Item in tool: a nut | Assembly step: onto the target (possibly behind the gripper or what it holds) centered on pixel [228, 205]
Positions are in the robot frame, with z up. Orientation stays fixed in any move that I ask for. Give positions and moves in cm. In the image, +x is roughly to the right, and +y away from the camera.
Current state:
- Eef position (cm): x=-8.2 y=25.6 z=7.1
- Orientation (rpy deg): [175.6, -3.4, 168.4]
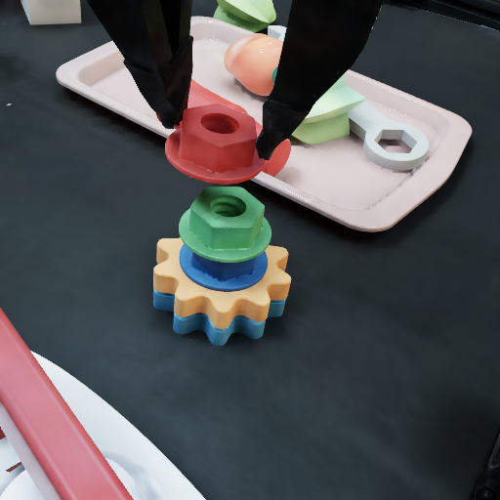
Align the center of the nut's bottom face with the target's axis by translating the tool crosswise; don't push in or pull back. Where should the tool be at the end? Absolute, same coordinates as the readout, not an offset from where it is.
x=-7.5 y=25.2 z=7.1
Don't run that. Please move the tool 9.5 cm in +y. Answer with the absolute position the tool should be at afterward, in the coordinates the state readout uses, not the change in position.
x=-8.2 y=35.1 z=7.1
